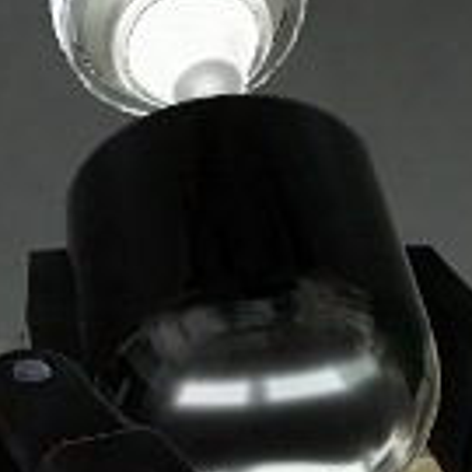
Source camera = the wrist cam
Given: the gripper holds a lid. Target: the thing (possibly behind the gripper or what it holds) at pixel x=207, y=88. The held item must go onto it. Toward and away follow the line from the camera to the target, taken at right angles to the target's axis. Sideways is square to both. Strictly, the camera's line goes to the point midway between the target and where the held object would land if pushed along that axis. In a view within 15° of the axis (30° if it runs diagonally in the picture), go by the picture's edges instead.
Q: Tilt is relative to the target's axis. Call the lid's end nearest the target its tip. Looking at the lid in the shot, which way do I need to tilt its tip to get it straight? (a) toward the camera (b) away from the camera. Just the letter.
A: b
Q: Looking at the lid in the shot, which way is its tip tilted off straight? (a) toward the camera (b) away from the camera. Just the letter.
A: a
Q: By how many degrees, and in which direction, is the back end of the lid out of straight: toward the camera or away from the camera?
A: 4°, away from the camera
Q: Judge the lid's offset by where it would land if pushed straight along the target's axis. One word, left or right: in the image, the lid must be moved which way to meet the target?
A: right
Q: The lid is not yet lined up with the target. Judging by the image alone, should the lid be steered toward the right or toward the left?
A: Toward the right
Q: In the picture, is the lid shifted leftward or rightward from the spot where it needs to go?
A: It's shifted leftward.
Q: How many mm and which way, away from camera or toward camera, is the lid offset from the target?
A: 4 mm away from the camera.
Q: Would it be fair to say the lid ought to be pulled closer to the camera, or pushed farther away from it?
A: pulled
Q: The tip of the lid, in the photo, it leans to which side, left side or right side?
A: right
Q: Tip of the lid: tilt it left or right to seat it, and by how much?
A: Left by 5°
